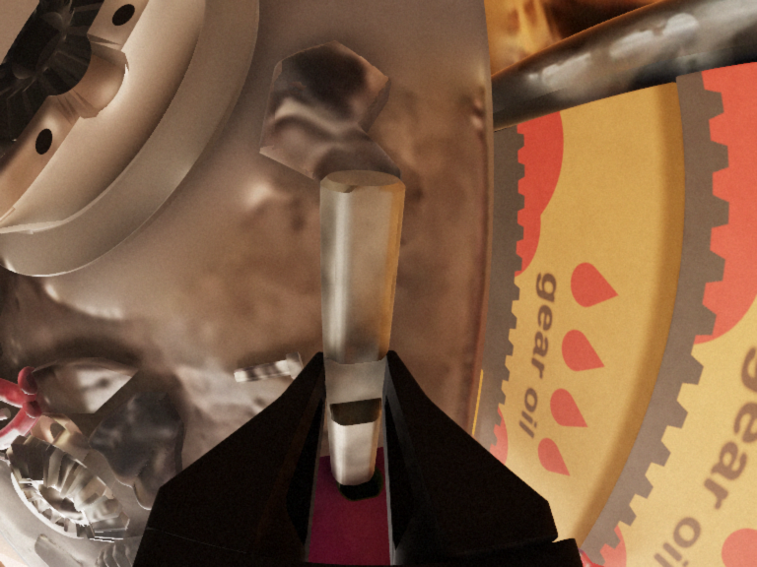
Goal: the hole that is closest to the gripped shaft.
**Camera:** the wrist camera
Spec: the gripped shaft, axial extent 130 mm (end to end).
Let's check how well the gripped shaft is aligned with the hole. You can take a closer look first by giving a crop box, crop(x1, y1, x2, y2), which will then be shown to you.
crop(250, 360, 410, 520)
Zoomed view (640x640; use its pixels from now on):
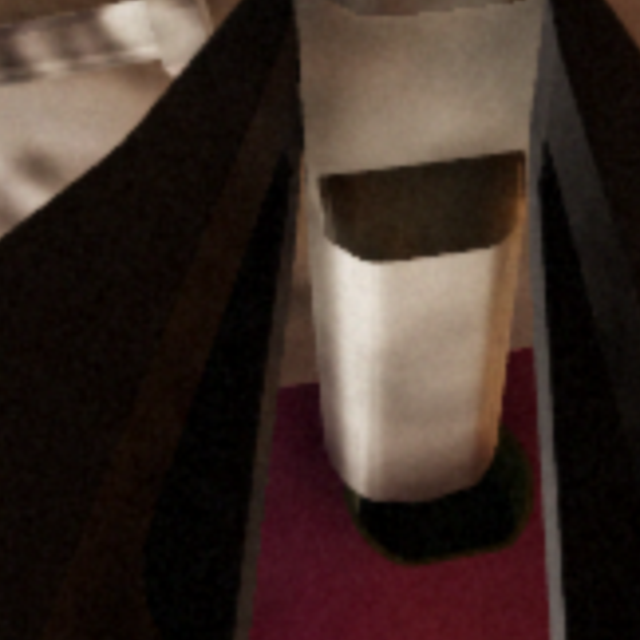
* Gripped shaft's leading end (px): (410, 439)
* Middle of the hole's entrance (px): (439, 486)
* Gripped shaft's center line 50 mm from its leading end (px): (415, 183)
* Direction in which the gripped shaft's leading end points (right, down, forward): [-0.07, 0.86, 0.51]
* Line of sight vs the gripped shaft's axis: 28 degrees
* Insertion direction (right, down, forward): [-0.07, 0.74, 0.67]
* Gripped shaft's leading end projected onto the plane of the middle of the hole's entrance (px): (409, 447)
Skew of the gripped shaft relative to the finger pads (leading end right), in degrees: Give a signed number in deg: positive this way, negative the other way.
0
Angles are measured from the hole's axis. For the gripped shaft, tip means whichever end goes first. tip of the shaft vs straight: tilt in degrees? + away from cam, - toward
-11°
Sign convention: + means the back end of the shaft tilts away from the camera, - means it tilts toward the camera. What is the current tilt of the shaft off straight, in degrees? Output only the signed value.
+11
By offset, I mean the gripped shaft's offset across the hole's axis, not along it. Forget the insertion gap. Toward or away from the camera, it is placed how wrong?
Too far away from the camera
